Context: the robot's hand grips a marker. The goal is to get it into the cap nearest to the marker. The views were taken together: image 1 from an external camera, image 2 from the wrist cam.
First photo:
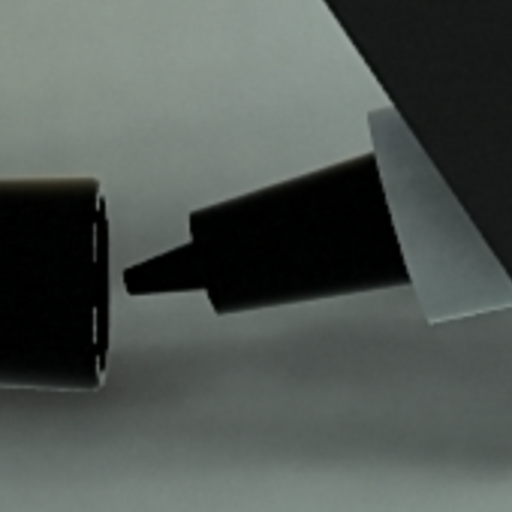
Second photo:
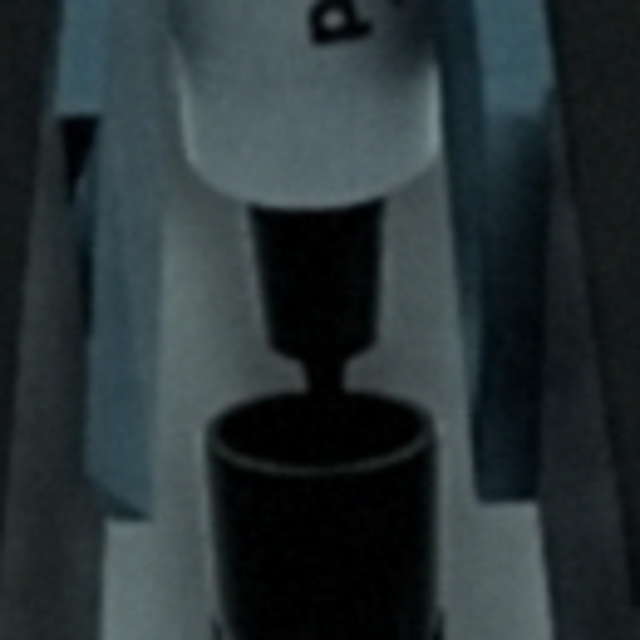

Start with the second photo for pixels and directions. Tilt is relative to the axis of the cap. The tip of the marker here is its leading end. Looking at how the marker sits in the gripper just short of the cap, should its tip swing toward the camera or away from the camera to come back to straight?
Its tip should swing 16.3° toward the camera.
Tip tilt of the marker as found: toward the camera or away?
As found, the tip is tilted 16.3° away from the camera.
